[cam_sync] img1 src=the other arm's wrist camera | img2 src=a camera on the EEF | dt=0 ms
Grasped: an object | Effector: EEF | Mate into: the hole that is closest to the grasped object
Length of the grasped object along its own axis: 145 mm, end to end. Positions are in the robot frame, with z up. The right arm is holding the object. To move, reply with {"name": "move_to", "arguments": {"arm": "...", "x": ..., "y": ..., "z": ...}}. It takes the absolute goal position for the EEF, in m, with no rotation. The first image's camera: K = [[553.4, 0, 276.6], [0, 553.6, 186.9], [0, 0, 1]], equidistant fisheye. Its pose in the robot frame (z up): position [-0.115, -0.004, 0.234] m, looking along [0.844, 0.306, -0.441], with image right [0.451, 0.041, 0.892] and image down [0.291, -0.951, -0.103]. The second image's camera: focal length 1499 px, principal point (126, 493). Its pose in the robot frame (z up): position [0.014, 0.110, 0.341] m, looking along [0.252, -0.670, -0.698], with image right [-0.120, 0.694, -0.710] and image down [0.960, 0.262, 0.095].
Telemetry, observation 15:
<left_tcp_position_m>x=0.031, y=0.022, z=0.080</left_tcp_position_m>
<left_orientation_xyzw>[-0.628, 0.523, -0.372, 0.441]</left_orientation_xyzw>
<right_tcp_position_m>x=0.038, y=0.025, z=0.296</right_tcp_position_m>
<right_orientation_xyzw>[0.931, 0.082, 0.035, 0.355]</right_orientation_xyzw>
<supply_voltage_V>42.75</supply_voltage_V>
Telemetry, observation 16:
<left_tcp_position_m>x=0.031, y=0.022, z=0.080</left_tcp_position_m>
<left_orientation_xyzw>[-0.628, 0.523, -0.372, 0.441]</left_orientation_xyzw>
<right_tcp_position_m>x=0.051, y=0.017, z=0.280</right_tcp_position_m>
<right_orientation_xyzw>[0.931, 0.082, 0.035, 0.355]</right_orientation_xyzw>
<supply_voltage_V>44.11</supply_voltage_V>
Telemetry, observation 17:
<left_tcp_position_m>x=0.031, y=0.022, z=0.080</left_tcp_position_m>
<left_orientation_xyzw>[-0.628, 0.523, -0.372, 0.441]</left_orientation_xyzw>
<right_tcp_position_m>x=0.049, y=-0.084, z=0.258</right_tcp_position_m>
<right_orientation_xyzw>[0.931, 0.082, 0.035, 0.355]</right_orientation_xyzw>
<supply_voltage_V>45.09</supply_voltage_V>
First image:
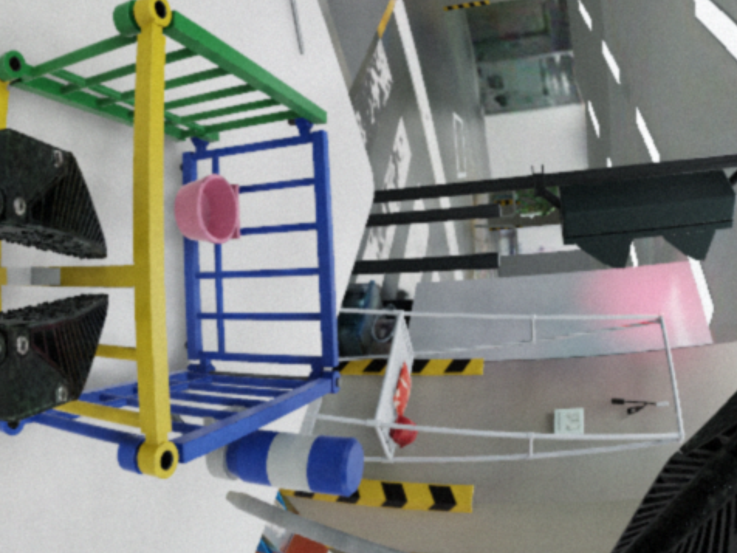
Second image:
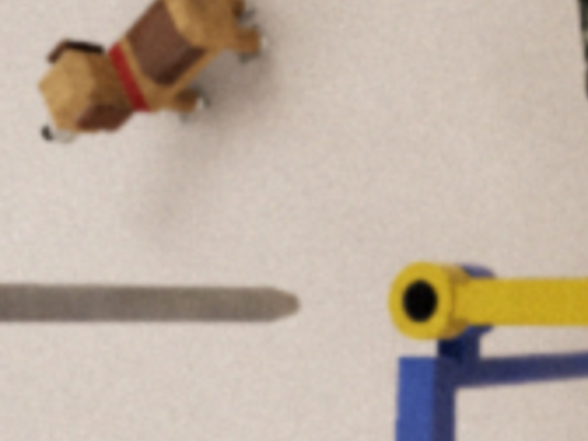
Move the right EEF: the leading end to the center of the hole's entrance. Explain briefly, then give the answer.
Now at x=0.049, y=-0.084, z=0.258
Move by x=-0.002, y=0.009, z=-0.025
x: 0.049 - 0.002 = 0.047
y: -0.084 + 0.009 = -0.075
z: 0.258 - 0.025 = 0.233
Answer: {"name": "move_to", "arguments": {"arm": "right", "x": 0.047, "y": -0.075, "z": 0.233}}
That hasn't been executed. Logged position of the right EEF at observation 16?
x=0.051, y=0.017, z=0.280
